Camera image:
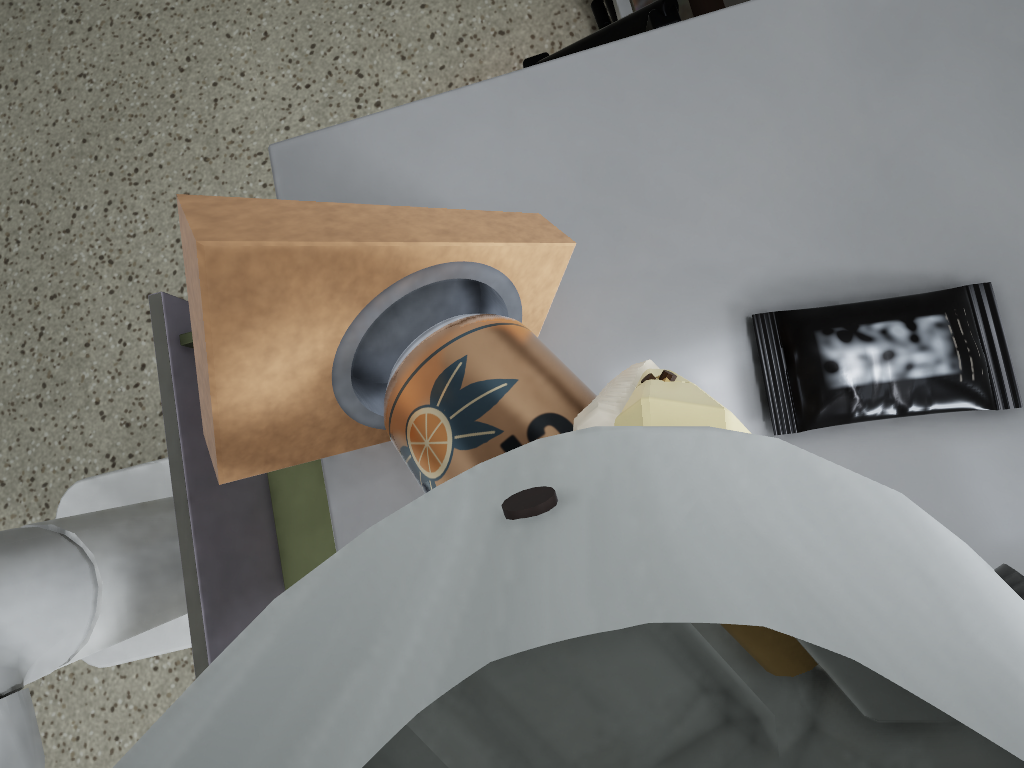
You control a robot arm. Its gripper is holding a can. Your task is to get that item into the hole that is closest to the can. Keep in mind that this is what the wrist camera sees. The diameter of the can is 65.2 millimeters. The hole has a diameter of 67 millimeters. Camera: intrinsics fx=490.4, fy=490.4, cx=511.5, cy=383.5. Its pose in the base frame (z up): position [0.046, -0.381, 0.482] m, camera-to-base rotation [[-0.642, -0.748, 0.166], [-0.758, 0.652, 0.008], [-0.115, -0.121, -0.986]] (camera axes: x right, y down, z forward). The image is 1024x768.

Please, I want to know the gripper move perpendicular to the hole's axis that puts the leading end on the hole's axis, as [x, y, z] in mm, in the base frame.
[1.6, 0.0, 3.8]
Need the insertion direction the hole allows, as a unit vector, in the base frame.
[0.92, 0.00, -0.38]
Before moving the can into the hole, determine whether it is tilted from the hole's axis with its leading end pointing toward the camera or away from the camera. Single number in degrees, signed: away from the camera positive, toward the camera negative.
-1
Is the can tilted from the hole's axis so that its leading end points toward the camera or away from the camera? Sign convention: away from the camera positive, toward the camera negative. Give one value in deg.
-1
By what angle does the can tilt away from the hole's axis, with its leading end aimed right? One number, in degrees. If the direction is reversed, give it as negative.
-1
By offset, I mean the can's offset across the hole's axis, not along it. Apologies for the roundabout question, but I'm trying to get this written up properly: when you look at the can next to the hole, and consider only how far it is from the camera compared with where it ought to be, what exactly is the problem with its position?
It's too far from the camera
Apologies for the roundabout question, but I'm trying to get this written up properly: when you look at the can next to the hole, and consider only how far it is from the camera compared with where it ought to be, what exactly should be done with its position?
Move it closer to the camera
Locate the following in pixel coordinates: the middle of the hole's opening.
[436, 354]
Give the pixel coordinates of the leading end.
[449, 369]
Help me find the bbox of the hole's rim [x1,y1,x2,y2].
[351, 278, 508, 418]
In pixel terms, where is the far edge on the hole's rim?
[466, 393]
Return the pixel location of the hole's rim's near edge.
[395, 301]
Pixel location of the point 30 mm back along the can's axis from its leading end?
[492, 422]
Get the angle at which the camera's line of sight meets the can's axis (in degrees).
53 degrees
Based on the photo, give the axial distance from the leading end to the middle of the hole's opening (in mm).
6.6 mm
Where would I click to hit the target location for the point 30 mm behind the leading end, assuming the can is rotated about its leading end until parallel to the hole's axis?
[490, 422]
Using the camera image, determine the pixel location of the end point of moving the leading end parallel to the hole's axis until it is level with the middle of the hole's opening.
[441, 359]
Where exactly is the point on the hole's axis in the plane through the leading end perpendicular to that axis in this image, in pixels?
[444, 365]
